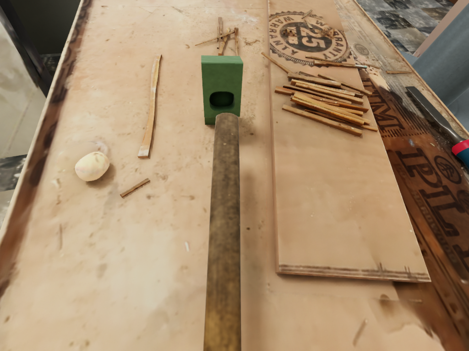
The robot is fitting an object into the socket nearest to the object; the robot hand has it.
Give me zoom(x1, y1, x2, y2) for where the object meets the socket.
zoom(140, 70, 280, 210)
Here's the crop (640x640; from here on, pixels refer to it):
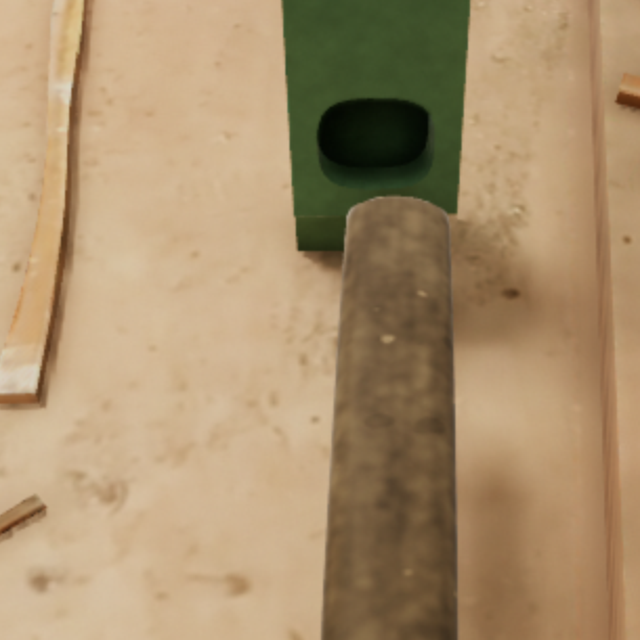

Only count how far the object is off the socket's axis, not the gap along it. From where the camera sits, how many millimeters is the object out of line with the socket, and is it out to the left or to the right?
1.9 mm, to the right

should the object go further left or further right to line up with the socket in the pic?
further left

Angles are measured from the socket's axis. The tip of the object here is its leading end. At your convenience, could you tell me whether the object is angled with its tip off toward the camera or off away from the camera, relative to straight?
Toward

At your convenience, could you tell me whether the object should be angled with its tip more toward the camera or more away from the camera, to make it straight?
Away

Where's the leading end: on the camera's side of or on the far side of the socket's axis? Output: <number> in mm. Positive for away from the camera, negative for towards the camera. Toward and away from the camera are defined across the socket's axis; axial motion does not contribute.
+3.9

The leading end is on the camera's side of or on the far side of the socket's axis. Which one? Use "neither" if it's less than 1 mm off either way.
far side
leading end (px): x=398, y=218
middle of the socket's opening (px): x=376, y=145
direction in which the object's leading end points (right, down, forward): [0.00, -0.87, 0.49]
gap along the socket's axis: 34.1 mm
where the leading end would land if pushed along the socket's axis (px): x=386, y=158
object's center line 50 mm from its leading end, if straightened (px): x=420, y=334
